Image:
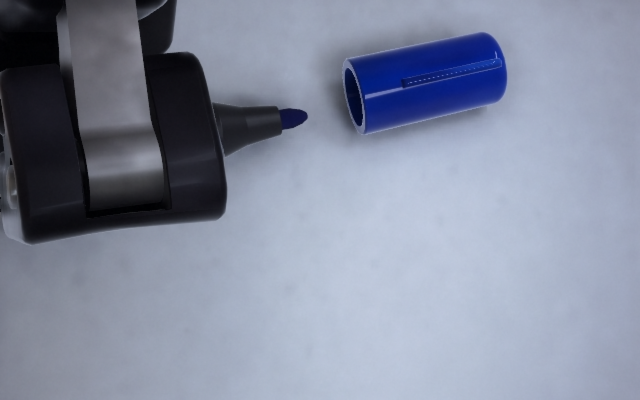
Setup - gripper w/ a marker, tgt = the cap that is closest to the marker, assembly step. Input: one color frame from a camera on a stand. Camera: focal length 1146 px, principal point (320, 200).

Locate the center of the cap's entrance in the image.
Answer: (353, 97)

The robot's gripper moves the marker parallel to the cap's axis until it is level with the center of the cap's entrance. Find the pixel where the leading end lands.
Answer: (353, 105)

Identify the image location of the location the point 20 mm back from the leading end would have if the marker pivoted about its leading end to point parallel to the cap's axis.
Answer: (222, 134)

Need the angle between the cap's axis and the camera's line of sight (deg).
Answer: 77.4 degrees

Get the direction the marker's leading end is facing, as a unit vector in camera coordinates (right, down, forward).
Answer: [0.95, -0.18, 0.24]

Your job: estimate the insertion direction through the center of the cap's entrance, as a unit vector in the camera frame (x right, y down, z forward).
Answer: [0.96, -0.23, 0.17]

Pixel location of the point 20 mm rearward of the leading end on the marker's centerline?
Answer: (221, 129)

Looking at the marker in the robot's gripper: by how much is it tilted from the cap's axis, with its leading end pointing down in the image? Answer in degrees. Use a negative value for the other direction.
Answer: 2.9

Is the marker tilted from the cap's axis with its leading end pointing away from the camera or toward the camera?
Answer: Away

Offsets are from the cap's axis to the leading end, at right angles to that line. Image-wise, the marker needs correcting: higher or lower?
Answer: Higher

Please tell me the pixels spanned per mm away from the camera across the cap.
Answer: 1.0
